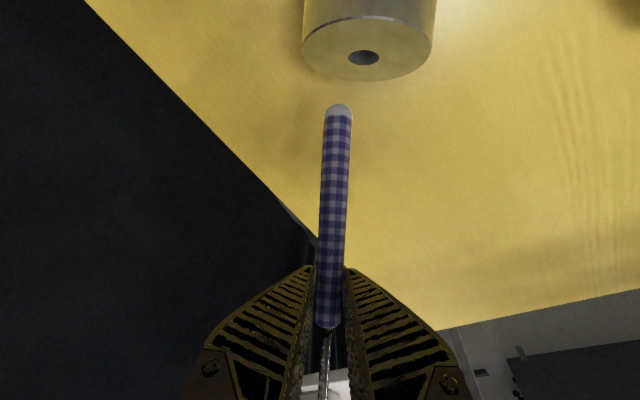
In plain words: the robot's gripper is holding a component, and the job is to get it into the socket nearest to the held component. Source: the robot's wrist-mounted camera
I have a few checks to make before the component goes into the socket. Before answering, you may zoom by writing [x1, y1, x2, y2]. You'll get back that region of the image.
[230, 0, 460, 230]
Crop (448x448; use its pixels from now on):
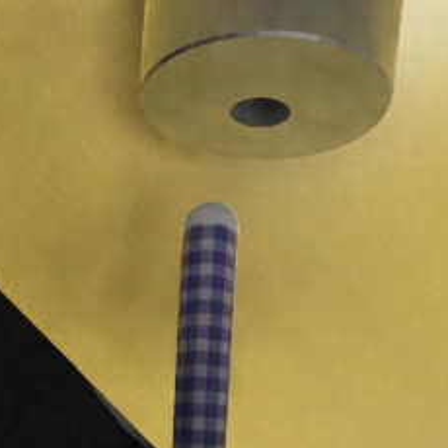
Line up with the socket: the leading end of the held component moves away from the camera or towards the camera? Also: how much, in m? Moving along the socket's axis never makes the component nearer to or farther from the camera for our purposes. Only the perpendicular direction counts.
0.002 m away
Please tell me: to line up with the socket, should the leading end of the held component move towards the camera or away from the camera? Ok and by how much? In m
0.002 m away
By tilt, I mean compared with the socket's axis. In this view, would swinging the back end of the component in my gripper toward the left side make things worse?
No
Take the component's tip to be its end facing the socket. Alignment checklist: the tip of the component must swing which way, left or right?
right
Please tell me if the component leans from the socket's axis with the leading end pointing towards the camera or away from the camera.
Away
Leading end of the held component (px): [211, 205]
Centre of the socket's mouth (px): [260, 113]
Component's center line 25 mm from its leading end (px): [205, 304]
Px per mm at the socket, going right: 4.2
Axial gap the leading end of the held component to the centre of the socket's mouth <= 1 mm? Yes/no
No
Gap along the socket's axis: 0.023 m
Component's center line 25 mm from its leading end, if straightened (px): [202, 309]
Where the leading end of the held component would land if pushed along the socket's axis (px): [219, 106]
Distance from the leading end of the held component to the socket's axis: 0.010 m
